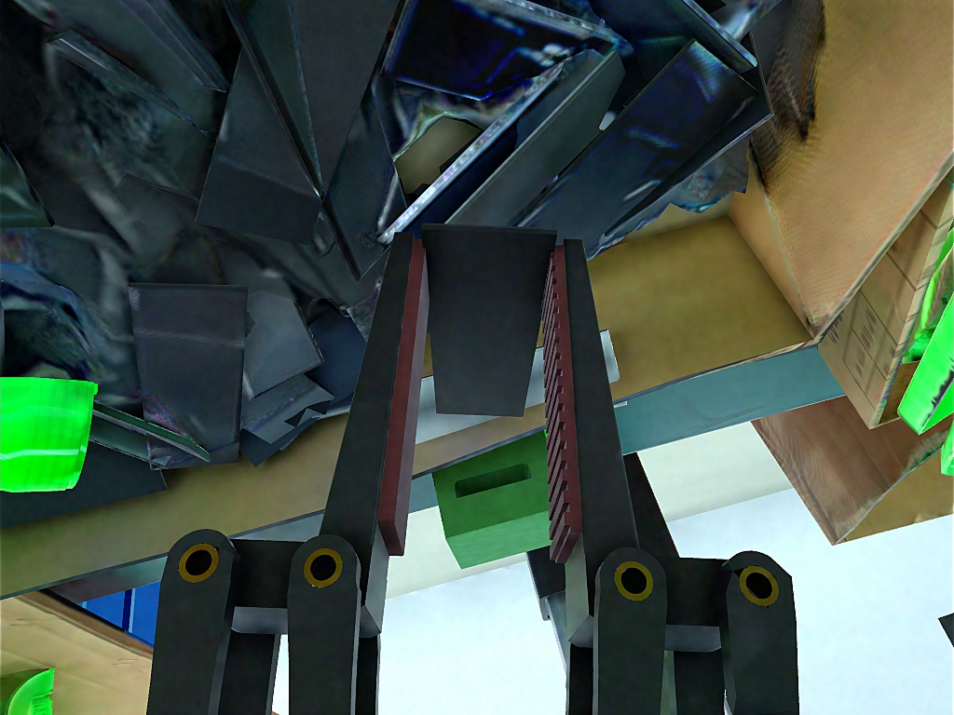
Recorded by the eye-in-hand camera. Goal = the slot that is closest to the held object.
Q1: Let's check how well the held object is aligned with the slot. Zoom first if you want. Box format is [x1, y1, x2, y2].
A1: [250, 240, 620, 610]
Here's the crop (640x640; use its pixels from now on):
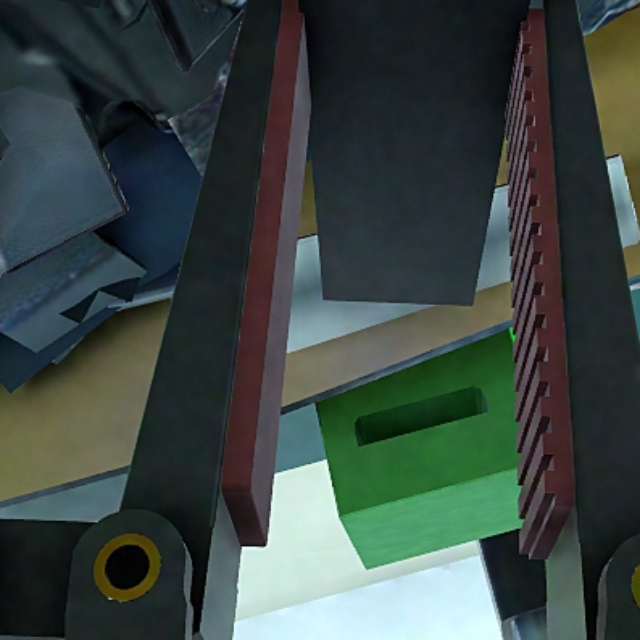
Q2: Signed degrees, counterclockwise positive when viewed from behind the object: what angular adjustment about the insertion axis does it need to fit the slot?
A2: +15
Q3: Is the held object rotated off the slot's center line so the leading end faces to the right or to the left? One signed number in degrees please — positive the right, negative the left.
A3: -7
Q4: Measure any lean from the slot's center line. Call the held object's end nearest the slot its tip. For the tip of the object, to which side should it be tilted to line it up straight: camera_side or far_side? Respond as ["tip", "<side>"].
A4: ["tip", "camera_side"]
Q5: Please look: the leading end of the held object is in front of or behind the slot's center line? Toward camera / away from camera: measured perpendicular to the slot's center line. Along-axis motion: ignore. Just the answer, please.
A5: in front
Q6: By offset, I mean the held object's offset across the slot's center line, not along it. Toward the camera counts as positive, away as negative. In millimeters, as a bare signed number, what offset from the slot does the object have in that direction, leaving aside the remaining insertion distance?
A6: 2.1
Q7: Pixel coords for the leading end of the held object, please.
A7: (398, 296)
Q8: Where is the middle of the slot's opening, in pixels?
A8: (420, 415)
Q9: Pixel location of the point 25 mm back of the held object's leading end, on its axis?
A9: (401, 236)
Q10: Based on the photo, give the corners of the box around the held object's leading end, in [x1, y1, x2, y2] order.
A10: [323, 287, 472, 306]
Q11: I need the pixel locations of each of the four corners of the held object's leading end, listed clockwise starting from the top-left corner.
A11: (324, 287), (472, 293), (472, 306), (323, 300)
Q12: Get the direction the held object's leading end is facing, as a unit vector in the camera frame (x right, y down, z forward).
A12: [-0.02, 0.53, 0.85]
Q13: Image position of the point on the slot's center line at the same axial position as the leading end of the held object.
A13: (391, 289)
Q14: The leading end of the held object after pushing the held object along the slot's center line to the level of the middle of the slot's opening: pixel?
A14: (425, 421)
